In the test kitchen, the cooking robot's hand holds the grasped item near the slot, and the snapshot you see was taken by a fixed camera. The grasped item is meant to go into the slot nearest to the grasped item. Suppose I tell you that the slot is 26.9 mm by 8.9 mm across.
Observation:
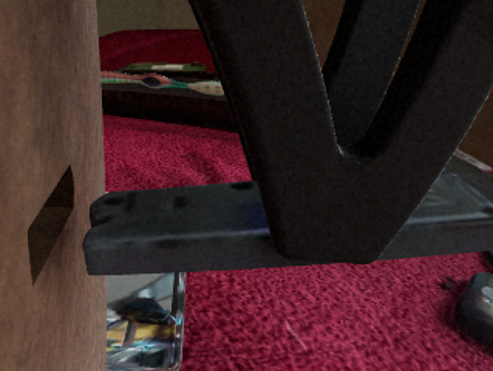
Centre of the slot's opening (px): (55, 215)
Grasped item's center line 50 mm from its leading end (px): (395, 207)
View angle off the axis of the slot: 75.1 degrees
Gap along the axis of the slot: 5 mm
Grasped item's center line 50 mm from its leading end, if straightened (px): (389, 250)
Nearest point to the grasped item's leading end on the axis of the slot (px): (85, 217)
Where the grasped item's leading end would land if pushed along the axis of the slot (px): (56, 228)
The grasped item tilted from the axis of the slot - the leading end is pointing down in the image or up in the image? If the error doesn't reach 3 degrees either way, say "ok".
Down
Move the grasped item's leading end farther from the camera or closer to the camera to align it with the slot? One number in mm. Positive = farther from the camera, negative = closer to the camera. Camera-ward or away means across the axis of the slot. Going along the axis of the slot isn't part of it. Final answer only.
-1
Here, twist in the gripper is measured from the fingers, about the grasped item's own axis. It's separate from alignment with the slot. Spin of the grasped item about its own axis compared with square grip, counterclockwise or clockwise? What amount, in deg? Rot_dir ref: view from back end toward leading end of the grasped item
Counterclockwise, 0.2 degrees
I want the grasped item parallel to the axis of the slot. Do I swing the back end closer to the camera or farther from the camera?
Farther
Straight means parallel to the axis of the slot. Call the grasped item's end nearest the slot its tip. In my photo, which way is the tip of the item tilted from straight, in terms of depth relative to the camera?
Away from the camera
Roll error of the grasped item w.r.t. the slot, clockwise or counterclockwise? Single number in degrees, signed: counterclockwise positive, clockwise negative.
-1.8
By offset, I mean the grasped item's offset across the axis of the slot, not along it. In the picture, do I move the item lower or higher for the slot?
Move it higher in the picture.
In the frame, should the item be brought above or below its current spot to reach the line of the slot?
Above
